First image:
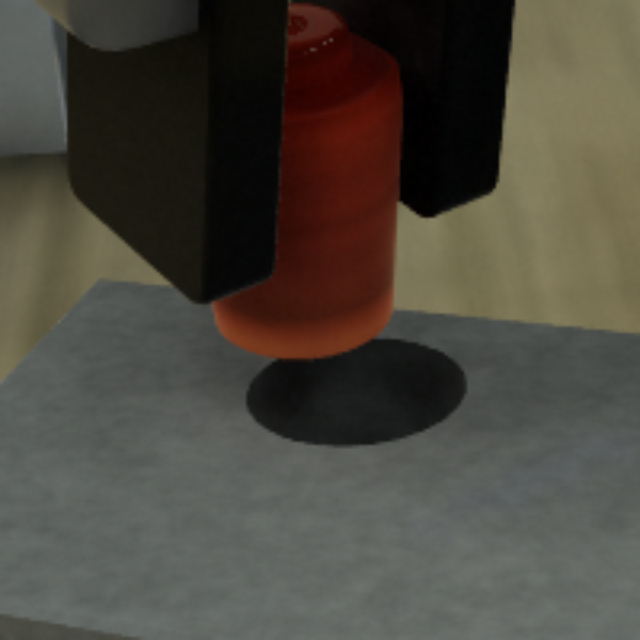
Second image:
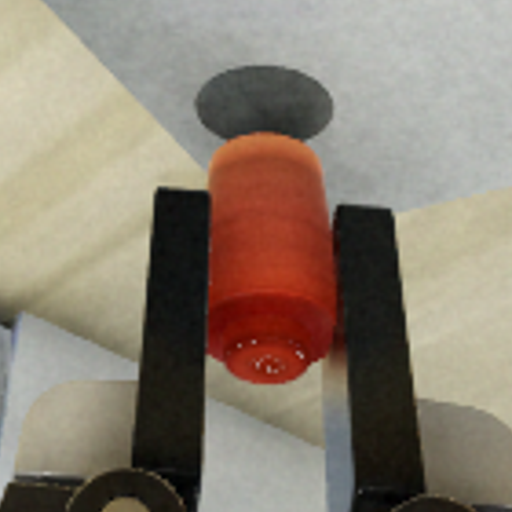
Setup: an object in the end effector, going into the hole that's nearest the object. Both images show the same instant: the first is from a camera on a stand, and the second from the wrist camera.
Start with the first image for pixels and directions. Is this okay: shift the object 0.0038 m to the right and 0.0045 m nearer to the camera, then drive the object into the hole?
Not yet. Swing the object's tail end 3.7° further from the camera, pivoting on its leading end. Then make that move, and guide it straight in.
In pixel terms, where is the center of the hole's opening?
(355, 390)
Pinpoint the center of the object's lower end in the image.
(303, 314)
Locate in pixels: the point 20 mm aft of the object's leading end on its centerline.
(289, 112)
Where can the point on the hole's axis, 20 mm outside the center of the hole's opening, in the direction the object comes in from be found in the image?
(336, 184)
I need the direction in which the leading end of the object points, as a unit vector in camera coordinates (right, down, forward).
[0.12, 0.85, 0.50]
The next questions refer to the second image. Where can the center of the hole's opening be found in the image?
(264, 108)
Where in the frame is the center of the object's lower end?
(265, 167)
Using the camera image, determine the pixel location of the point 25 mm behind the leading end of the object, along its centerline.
(266, 340)
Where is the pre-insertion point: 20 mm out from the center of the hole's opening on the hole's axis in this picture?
(262, 241)
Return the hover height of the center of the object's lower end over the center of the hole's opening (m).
0.0056 m
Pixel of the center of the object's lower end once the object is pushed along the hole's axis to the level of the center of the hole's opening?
(265, 133)
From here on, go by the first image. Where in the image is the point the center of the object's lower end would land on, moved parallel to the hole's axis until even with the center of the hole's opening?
(309, 369)
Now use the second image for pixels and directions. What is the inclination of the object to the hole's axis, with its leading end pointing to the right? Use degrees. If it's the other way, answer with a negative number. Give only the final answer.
-1.0
